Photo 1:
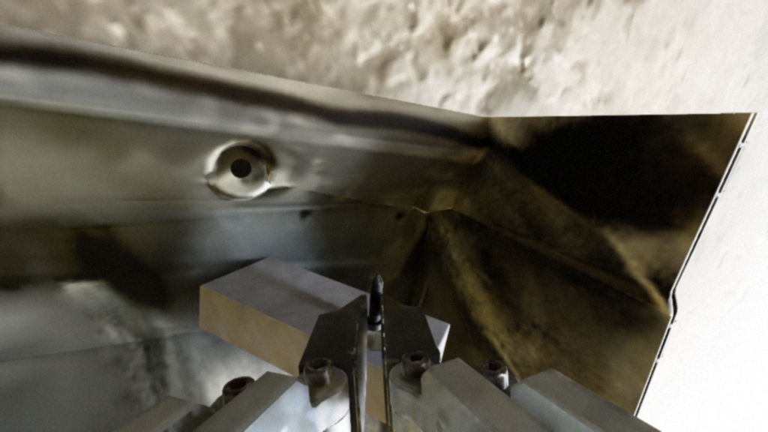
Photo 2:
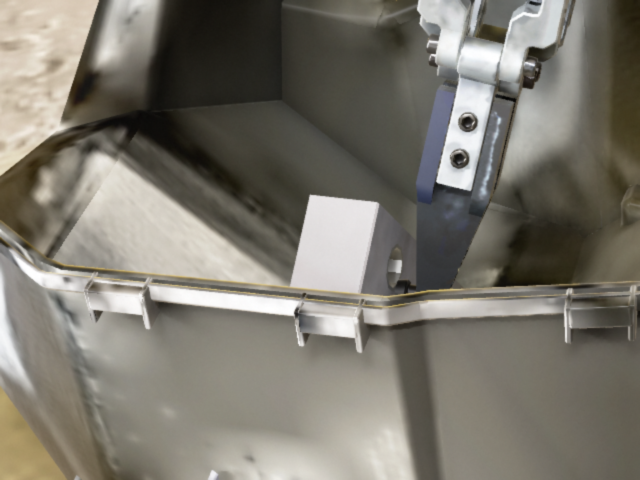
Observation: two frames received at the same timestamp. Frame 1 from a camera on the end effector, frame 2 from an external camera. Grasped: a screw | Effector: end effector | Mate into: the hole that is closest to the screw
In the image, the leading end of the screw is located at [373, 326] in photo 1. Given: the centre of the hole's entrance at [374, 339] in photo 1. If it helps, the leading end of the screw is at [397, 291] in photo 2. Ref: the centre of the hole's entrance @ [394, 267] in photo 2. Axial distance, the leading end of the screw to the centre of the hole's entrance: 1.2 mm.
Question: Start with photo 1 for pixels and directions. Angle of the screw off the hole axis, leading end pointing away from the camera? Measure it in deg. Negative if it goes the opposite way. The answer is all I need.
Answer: 1

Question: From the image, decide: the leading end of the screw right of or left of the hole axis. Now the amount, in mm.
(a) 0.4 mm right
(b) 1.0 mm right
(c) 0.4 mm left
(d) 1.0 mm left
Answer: d

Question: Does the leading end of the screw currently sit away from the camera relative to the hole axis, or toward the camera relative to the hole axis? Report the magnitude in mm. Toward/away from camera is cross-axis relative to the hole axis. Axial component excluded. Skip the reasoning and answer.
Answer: 6.6 mm away

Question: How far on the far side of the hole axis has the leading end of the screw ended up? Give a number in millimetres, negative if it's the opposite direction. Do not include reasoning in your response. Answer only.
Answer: 6.6
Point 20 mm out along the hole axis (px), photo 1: [382, 291]
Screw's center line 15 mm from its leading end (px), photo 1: [376, 291]
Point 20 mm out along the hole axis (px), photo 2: [463, 276]
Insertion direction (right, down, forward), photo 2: [-0.92, -0.11, 0.37]
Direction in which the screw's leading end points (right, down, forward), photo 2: [-0.95, -0.09, 0.29]
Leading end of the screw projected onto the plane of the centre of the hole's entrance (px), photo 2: [394, 290]
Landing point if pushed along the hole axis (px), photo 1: [373, 328]
